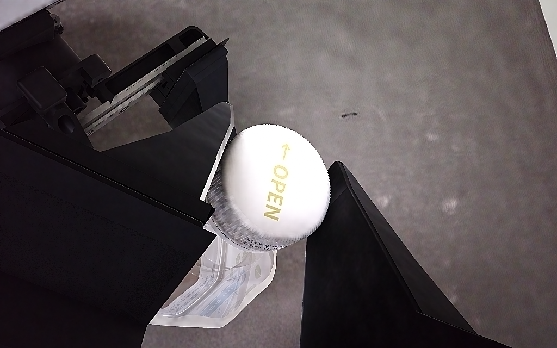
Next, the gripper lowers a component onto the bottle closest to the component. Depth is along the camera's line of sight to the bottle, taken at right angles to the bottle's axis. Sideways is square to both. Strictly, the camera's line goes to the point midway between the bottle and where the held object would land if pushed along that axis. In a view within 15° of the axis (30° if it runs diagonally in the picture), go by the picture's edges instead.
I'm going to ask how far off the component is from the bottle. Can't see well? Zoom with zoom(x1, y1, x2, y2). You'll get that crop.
zoom(150, 80, 390, 320)
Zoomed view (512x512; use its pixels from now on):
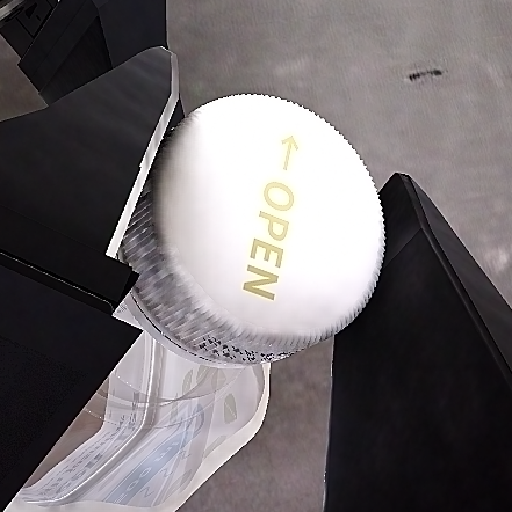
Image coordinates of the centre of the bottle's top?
(179, 301)
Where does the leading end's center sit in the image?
(221, 249)
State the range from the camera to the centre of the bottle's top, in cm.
13.5 cm
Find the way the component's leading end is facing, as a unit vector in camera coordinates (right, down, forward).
[-0.46, 0.30, 0.84]
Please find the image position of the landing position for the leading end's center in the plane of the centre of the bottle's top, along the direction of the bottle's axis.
(207, 256)
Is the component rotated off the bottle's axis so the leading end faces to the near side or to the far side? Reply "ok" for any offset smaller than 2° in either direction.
near side
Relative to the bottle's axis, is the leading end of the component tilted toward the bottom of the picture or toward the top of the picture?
down
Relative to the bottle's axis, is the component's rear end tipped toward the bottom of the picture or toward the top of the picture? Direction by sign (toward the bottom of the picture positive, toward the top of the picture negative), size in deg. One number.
-3.2
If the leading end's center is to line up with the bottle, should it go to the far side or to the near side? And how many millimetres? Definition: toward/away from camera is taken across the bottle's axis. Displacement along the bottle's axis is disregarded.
near side, 5.9 mm
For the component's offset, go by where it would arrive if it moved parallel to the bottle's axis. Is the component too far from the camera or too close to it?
Too far from the camera, by 5.9 mm.
